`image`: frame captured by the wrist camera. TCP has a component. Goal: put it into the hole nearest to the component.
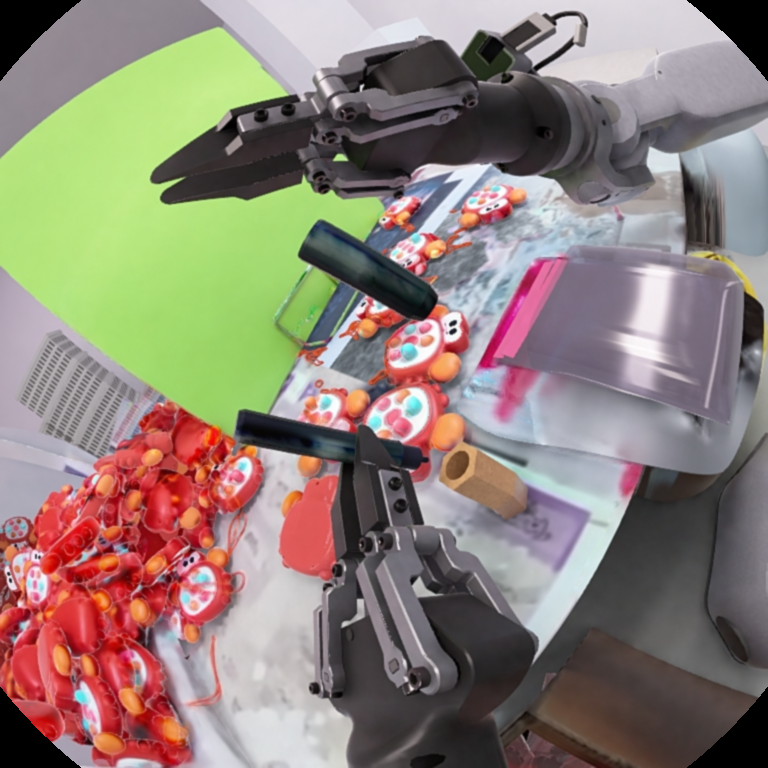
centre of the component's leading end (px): (428,460)
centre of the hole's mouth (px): (457,465)
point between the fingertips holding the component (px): (356,434)
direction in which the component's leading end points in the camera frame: [0.87, 0.24, 0.44]
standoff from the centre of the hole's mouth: 19 mm
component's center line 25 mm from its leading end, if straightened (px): (393,441)
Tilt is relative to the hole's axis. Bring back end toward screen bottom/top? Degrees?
Toward screen top, 16°
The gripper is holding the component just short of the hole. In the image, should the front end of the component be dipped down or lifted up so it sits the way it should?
down
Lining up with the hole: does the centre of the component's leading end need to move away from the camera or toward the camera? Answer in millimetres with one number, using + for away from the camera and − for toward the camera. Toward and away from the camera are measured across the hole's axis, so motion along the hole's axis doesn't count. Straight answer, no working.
-1
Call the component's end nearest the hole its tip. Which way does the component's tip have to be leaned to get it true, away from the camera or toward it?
Toward
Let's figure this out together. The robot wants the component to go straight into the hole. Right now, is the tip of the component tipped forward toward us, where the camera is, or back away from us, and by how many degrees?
Back away from us, 2 degrees.
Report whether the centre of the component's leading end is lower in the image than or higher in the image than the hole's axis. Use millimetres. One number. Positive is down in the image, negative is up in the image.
+5
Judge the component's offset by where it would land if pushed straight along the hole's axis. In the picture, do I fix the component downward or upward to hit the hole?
Fix it upward in the picture.
